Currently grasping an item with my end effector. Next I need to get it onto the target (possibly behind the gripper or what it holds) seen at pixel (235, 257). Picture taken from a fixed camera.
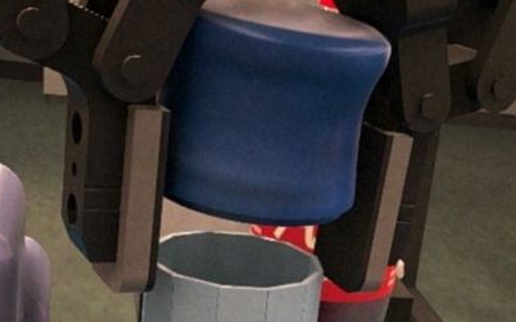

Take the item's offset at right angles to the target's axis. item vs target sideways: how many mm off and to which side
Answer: 1.0 mm, right
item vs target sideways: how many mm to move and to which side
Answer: 1.0 mm, left
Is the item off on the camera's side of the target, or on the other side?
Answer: the camera's side
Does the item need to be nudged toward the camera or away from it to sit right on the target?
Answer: Away from it
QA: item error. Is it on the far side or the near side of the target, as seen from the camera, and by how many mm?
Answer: Near side, 2.5 mm
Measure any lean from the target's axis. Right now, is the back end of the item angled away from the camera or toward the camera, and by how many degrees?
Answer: Toward the camera, 2 degrees
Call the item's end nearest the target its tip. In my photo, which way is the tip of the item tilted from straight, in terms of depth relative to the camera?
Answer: Away from the camera
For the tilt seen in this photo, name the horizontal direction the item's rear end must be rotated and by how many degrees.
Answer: Left, 3°
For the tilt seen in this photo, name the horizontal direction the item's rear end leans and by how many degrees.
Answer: Right, 3°
